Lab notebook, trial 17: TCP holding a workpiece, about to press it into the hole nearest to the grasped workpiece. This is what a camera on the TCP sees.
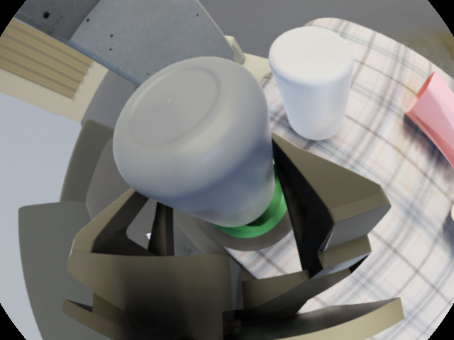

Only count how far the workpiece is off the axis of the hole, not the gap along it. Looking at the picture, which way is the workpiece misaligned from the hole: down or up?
Up

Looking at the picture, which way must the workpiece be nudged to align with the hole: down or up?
Down

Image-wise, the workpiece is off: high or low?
High

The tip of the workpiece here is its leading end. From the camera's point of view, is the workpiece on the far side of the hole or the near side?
The far side

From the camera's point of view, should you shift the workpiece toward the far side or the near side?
The near side

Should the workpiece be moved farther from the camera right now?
No

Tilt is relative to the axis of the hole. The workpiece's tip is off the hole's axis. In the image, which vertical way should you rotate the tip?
Up

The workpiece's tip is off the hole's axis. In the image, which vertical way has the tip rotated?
Down

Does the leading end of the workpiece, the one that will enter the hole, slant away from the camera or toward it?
away

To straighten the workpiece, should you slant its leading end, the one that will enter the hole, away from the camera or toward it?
toward

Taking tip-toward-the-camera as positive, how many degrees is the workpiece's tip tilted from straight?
-9 degrees
